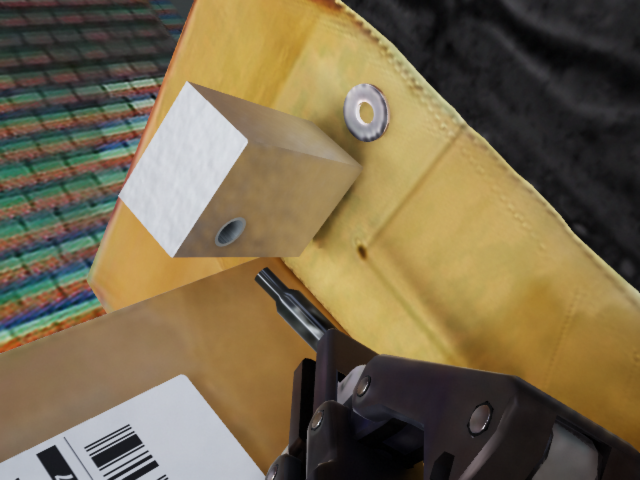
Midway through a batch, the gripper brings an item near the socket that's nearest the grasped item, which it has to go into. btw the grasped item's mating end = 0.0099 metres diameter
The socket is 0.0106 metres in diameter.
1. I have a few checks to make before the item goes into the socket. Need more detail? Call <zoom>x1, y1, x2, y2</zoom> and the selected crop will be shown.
<zoom>160, 140, 360, 340</zoom>
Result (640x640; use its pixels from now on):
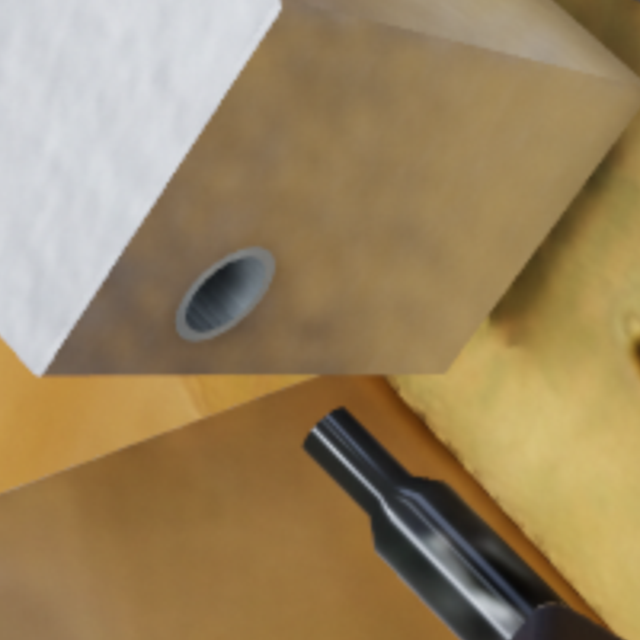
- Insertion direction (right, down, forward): [-0.65, -0.65, 0.40]
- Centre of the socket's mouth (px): [225, 294]
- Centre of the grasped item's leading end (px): [324, 428]
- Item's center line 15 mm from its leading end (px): [425, 531]

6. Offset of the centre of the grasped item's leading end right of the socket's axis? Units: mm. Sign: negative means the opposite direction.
-2

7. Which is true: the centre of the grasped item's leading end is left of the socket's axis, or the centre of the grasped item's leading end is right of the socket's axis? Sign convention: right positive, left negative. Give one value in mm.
-2
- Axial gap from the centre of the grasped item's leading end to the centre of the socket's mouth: 23 mm

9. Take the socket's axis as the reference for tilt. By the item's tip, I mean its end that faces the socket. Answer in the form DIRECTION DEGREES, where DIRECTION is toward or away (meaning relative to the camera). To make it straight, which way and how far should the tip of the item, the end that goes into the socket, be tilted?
away 9

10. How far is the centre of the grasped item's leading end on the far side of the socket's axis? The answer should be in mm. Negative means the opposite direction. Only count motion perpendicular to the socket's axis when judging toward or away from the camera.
-7

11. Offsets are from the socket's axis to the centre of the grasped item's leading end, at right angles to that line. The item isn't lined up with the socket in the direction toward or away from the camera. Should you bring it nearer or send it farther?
Farther
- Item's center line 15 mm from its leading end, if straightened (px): [417, 529]
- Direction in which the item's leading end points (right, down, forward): [-0.69, -0.67, 0.26]
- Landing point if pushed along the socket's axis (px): [188, 281]
